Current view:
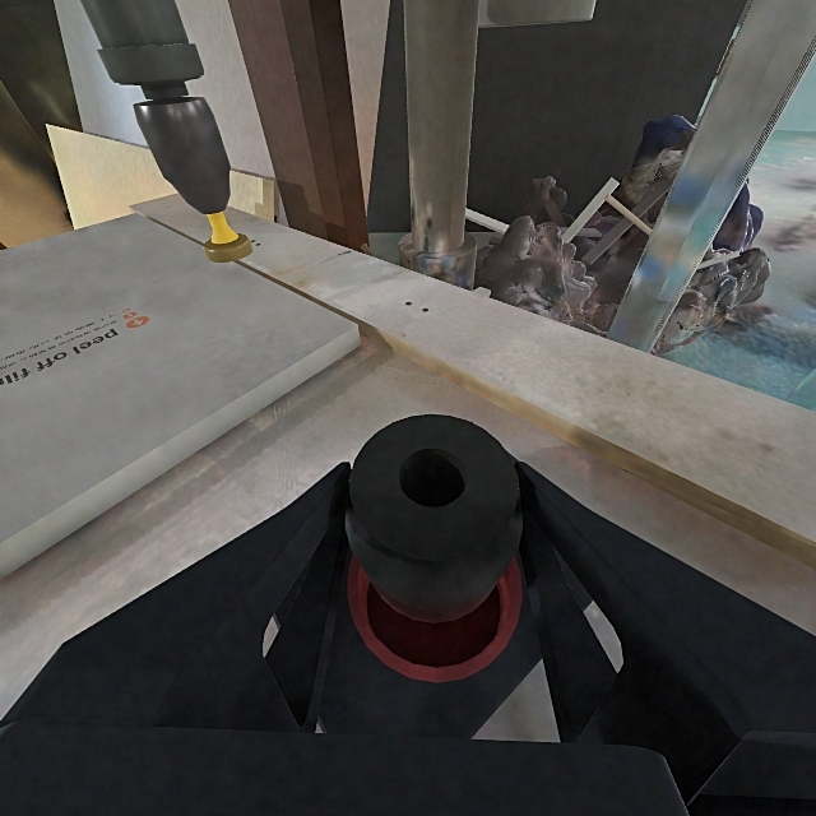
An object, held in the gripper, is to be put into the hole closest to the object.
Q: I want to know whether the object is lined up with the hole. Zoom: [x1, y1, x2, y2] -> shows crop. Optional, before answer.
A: [270, 370, 660, 760]
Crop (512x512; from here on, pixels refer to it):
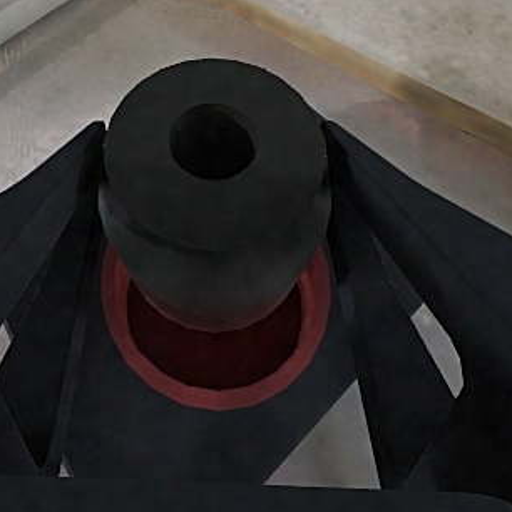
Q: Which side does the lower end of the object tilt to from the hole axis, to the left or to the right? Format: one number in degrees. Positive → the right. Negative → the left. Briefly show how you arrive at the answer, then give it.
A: Lower end at [212, 231]
30 mm back along its center line: [212, 177]
If it were straight, that would be at [212, 177]
The difference has a component of 0.2 px to the left
At about 4.45 px/mm, that's 0.2 / 4.45 = 0.0 mm
Its top leans asin(0.0 / 30) = 0° that way
=> 0
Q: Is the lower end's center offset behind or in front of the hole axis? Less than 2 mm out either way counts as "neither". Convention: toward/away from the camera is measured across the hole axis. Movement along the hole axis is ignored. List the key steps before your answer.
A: Lower end at [212, 231], hole at [213, 268]
Gap along the axis ≈ 1.1 mm
Pushed straight in, it lands at [212, 233]
Its miss has a component of 34.6 px away from the viewer
Scale that way ≈ 3.82 px/mm
Offset = 34.6 / 3.82 = 9.1 mm
=> behind
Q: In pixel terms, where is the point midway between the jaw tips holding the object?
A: [211, 140]
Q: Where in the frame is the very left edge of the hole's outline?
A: [115, 263]
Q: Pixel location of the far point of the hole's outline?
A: [215, 177]
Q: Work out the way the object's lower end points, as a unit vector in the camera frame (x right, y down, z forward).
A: [0.05, 0.69, 0.72]
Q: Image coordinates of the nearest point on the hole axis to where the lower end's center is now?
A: [213, 266]
